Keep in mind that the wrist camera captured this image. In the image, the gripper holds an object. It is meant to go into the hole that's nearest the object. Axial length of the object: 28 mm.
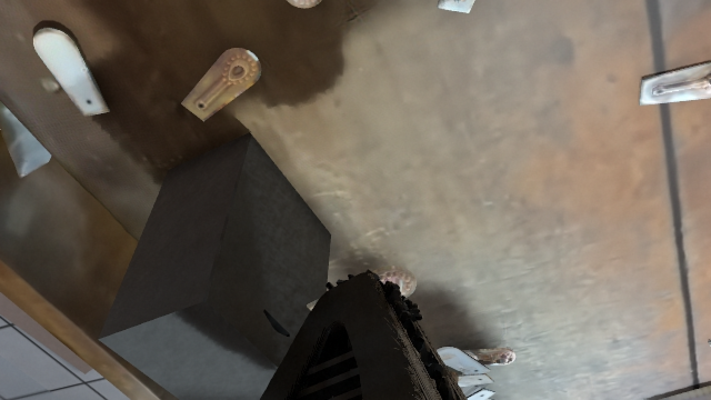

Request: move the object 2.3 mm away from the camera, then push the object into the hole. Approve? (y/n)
No. Swing the object's rear end 3 degrees down in the image and 3 degrees away from the camera, pivoting on its leading end. Then make that move, and push it straight in.
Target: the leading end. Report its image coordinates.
(316, 314)
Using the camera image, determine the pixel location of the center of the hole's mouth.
(276, 326)
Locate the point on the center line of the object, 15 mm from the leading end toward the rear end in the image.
(366, 294)
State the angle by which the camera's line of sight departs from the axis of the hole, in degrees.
60
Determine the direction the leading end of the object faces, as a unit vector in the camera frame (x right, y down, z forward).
[-0.84, 0.40, 0.38]
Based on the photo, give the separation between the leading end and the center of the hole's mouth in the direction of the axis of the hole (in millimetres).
13.4
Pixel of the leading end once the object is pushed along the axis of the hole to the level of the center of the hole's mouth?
(272, 328)
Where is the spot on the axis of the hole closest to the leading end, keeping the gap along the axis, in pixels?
(320, 311)
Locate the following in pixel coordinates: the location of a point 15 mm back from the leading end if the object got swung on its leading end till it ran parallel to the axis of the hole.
(369, 297)
